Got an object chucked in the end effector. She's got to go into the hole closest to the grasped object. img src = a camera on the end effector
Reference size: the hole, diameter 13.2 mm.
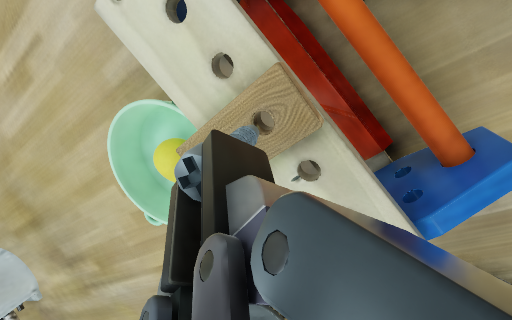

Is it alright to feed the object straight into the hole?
Yes. It's lined up and straight, so guide it straight in.
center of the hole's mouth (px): (262, 123)
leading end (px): (251, 132)
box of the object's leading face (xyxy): [243, 124, 259, 140]
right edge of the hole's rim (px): (273, 124)
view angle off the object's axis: 26°
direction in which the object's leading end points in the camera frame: [0.32, -0.38, 0.87]
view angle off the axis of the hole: 23°
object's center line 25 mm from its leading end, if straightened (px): (231, 149)
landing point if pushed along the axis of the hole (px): (262, 123)
